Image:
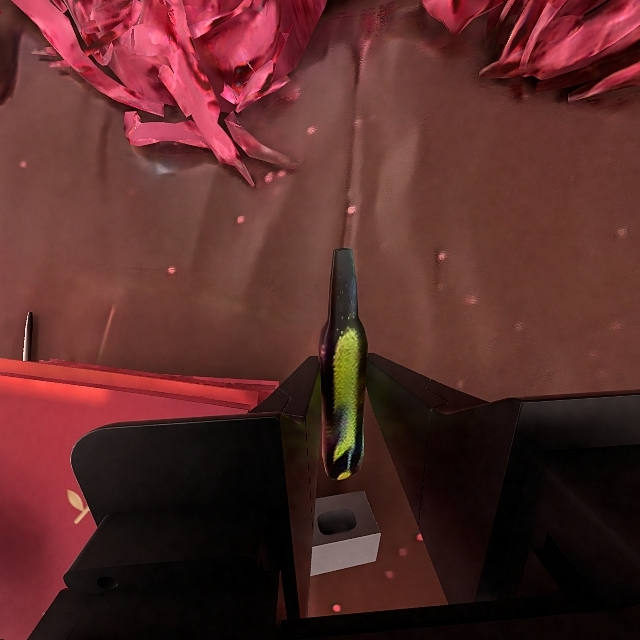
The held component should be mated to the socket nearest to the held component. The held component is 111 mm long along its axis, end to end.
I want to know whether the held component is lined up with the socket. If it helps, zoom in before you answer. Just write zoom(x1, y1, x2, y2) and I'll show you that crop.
zoom(220, 300, 480, 560)
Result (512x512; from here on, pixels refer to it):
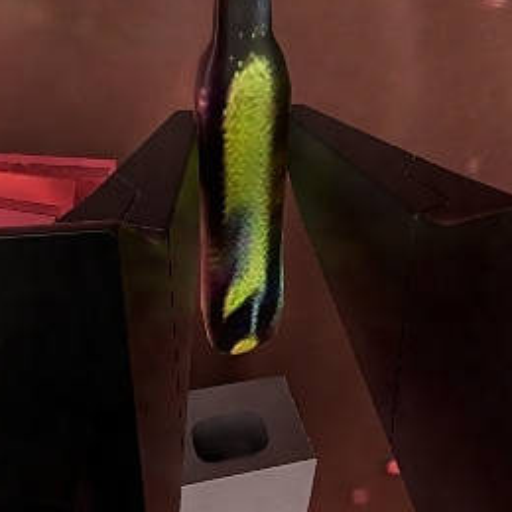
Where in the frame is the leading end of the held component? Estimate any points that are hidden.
(241, 344)
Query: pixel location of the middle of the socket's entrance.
(230, 435)
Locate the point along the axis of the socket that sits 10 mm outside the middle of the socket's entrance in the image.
(232, 409)
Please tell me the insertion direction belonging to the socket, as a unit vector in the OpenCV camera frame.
[-0.05, 0.94, 0.33]
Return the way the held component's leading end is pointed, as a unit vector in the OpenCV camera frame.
[0.03, 0.90, 0.43]
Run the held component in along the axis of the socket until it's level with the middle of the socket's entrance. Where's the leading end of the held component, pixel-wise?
(231, 436)
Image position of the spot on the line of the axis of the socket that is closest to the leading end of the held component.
(239, 343)
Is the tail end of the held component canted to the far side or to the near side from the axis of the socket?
Near side
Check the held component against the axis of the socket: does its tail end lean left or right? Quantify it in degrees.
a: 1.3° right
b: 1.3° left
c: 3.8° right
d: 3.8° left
d
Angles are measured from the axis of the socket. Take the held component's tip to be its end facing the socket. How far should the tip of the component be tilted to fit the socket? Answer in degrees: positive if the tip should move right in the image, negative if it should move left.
-3.8°
